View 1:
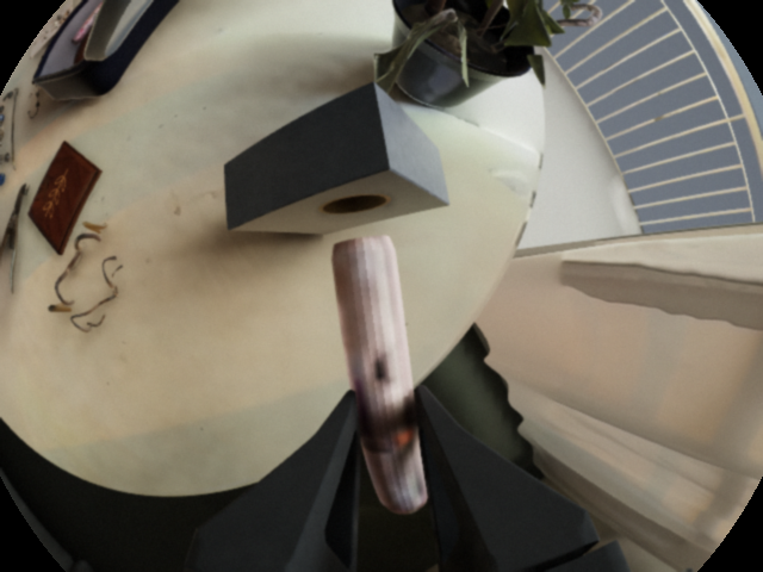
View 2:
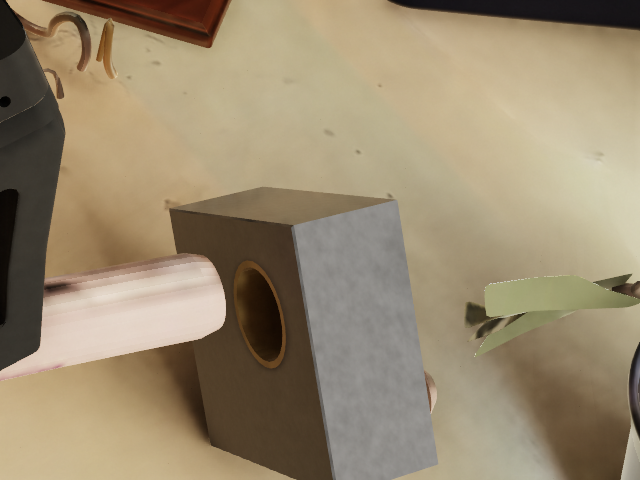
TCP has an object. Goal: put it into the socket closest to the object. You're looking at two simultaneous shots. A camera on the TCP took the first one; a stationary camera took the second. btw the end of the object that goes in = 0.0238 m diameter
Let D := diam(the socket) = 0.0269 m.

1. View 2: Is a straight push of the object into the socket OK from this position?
Not yet. Move the object 0.95 cm toward the bottom of the picture and 0.92 cm to the far side. Then guide it straight in.

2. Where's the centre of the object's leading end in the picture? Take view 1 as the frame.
(361, 241)

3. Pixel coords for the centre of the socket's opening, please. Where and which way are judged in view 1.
(354, 204)

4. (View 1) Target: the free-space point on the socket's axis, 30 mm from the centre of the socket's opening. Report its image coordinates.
(365, 276)

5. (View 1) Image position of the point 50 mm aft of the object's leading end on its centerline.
(382, 373)

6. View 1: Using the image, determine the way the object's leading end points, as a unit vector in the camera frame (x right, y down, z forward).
[-0.15, -0.99, -0.03]

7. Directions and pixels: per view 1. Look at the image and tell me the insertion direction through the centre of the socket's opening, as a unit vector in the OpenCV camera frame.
[-0.15, -0.99, -0.05]

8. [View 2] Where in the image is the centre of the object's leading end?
(208, 292)

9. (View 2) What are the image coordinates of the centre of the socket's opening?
(259, 314)

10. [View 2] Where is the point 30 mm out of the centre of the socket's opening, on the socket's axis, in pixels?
(161, 340)

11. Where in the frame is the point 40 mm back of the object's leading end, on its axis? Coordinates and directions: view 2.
(70, 325)

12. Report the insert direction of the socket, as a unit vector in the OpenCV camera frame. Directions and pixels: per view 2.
[0.86, -0.22, 0.45]

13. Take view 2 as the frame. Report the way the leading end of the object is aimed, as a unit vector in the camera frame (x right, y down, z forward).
[0.86, -0.21, 0.46]

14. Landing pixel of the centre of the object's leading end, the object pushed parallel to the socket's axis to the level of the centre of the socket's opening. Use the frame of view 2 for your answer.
(263, 277)

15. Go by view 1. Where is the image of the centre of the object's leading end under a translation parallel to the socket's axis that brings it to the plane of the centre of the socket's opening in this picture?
(354, 196)
